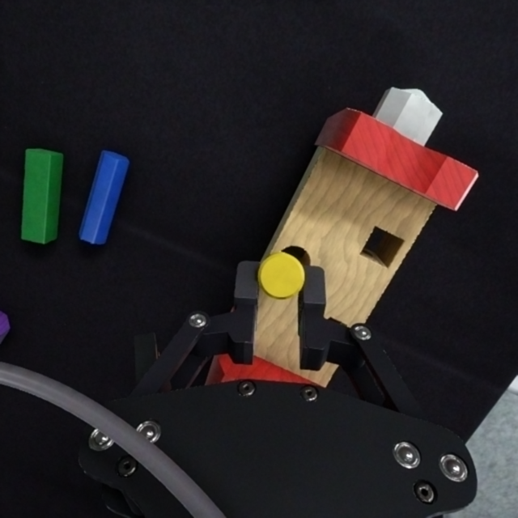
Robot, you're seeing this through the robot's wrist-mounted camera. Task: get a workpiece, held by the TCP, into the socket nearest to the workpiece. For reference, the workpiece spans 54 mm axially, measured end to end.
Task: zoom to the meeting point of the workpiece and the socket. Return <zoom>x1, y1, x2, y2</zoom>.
<zoom>190, 250, 350, 410</zoom>
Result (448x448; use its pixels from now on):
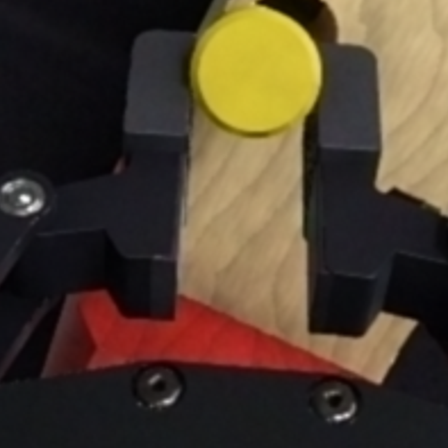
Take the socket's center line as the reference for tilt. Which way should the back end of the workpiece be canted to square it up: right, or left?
It should be canted left.
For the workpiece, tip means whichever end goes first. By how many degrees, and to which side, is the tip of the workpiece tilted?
2° to the left
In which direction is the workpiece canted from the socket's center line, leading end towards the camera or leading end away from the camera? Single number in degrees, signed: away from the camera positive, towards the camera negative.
14
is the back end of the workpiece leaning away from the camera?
no
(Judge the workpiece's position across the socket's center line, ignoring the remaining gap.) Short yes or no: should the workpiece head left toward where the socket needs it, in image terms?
No
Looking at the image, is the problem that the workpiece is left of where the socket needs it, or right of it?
It's left of it.
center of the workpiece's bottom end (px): (249, 51)
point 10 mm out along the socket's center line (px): (291, 51)
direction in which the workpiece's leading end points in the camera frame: [0.03, -0.03, 1.00]
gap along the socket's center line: 8 mm
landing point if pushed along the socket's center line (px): (249, 38)
